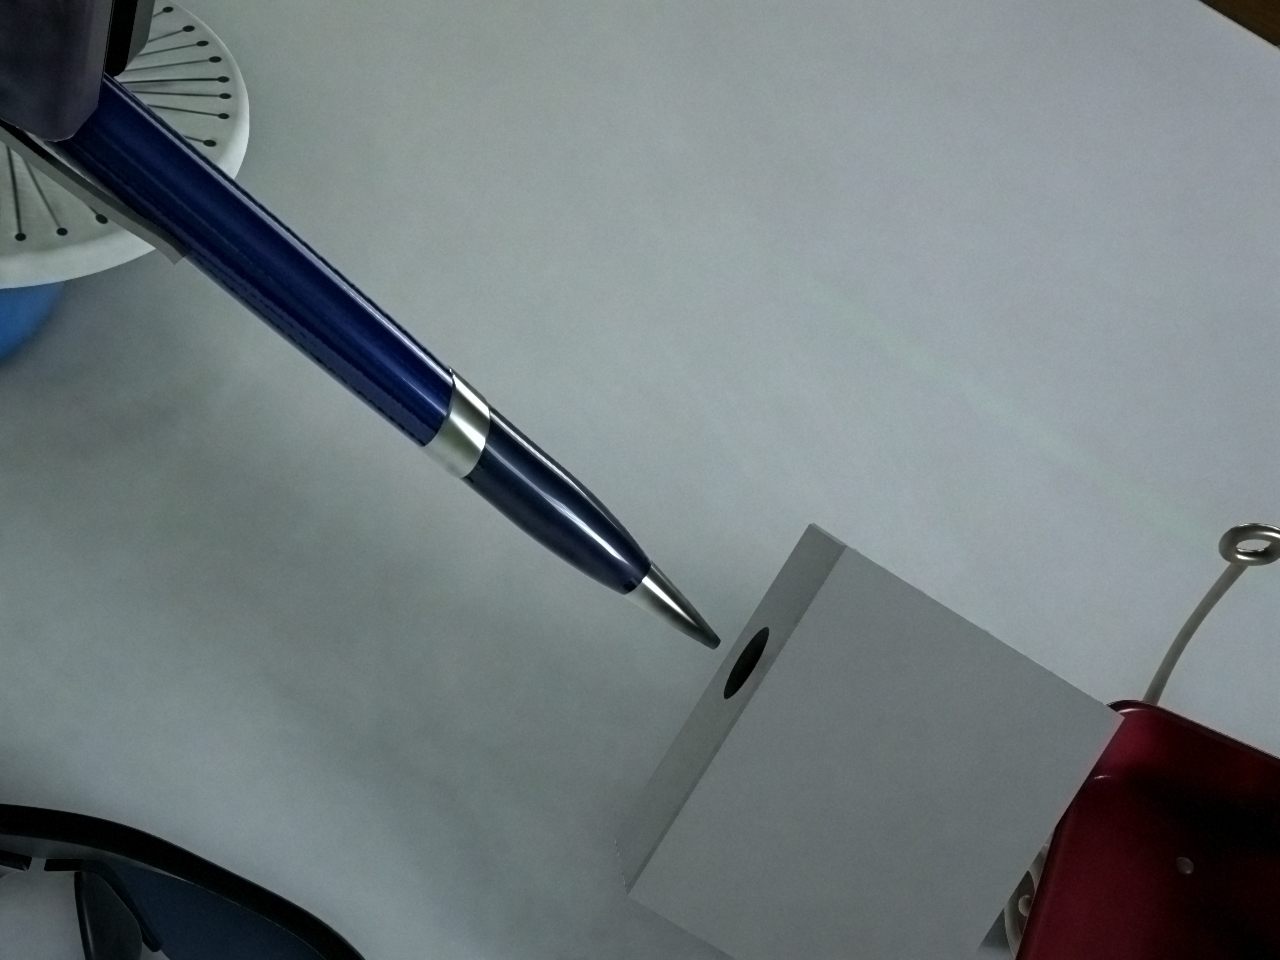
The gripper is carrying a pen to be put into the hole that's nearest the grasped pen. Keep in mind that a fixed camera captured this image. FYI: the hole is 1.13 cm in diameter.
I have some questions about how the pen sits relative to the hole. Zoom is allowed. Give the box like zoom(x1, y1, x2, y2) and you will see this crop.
zoom(490, 470, 840, 820)
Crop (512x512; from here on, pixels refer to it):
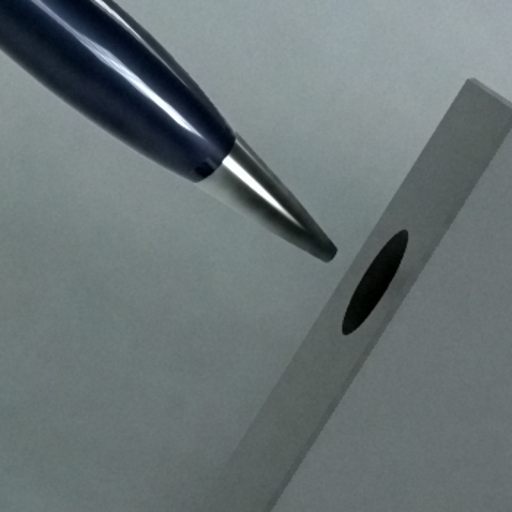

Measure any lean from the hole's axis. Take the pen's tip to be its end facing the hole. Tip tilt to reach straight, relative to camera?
15° toward the camera.

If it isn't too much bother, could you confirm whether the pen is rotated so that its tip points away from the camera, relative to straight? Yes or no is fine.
Yes

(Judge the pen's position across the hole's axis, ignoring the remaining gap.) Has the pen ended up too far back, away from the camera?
Yes

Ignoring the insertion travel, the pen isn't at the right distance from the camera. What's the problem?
It's too far from the camera.

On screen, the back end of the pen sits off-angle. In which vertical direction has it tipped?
Up
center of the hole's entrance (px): (374, 282)
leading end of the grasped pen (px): (330, 254)
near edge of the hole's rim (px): (386, 289)
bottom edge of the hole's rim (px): (343, 334)
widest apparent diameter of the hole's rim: 122 px
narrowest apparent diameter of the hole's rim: 27 px
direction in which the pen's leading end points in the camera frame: [0.71, 0.61, 0.35]
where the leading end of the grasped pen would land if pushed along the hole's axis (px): (362, 274)
